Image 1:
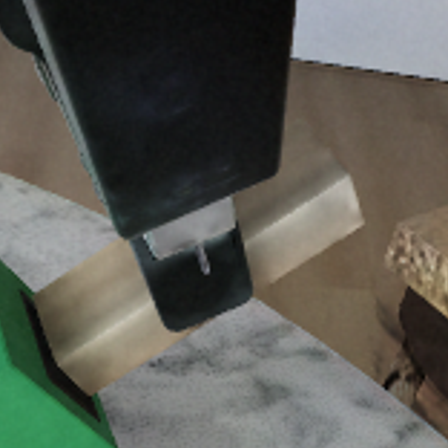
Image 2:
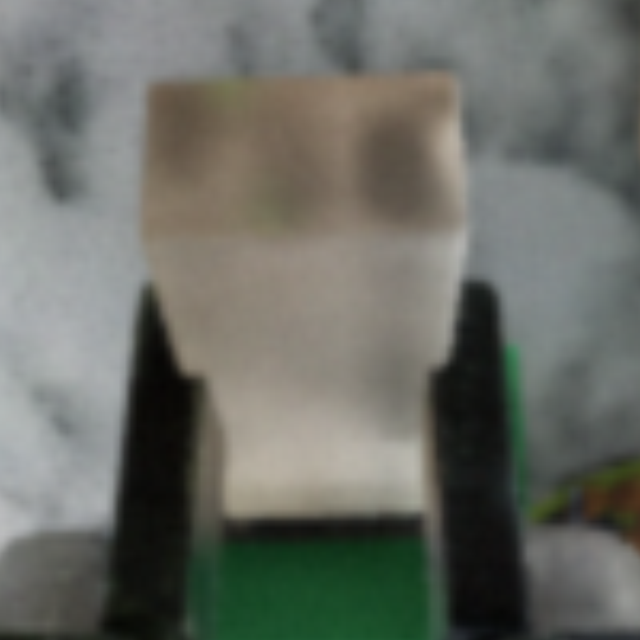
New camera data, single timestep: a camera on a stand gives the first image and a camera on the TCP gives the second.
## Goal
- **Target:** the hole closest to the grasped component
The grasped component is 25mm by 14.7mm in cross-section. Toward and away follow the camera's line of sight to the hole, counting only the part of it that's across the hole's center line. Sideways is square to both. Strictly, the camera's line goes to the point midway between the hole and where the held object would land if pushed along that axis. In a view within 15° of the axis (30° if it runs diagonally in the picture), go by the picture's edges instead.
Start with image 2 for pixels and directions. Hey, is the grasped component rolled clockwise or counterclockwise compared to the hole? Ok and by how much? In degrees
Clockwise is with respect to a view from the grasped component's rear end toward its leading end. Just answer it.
Counterclockwise, 0.7°
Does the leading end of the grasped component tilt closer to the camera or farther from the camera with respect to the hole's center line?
Closer
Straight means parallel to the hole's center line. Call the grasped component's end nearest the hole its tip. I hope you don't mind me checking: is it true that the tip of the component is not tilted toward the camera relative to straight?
No
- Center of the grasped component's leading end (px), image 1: (60, 346)
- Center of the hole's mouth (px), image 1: (60, 355)
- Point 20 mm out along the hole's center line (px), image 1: (127, 308)
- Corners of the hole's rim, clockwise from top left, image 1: (24, 297), (68, 338), (95, 413), (50, 375)
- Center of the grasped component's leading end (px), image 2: (324, 461)
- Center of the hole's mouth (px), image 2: (342, 460)
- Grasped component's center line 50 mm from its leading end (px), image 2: (311, 291)
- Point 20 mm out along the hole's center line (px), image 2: (340, 412)
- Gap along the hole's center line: 0.9 mm
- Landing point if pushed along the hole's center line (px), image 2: (324, 463)
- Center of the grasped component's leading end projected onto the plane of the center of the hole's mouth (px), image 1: (57, 348)
